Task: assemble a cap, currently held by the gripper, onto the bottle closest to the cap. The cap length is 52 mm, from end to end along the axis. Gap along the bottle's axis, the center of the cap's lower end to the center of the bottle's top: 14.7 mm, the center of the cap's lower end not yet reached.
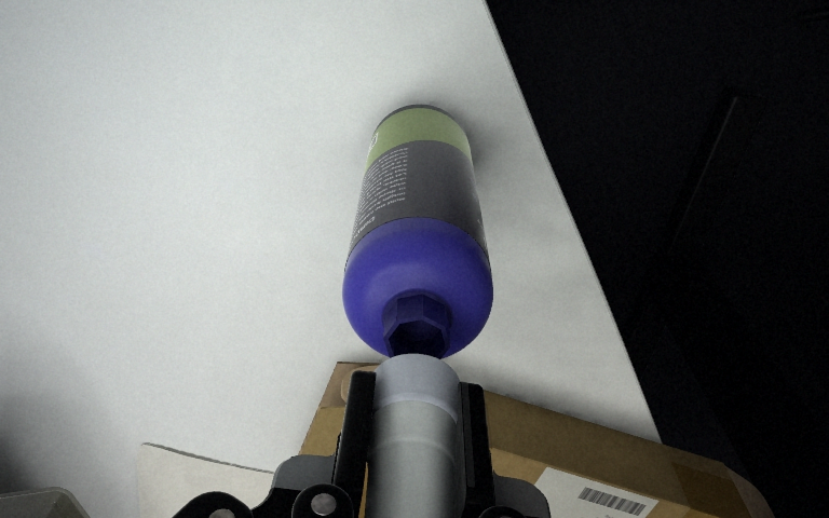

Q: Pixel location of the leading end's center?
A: x=415, y=385
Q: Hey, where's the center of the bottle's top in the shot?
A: x=417, y=343
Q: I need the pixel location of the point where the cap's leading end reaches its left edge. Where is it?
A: x=369, y=383
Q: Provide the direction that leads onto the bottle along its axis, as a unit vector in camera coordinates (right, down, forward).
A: [0.01, -0.52, 0.86]
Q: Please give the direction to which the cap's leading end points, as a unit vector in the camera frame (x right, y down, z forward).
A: [0.04, -0.59, 0.80]
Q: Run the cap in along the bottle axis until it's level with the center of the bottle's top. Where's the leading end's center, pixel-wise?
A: x=415, y=350
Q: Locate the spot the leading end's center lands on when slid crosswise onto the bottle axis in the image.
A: x=416, y=377
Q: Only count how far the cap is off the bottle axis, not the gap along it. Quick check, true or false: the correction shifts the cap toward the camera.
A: True
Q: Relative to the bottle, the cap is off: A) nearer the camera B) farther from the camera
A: B
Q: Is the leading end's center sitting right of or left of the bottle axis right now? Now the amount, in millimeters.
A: left, 0.4 mm
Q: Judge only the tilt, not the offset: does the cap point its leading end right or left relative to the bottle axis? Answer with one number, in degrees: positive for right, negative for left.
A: +2
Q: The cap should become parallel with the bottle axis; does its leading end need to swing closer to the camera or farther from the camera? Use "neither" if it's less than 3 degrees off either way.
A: farther
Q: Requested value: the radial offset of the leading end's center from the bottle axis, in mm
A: 3.0 mm
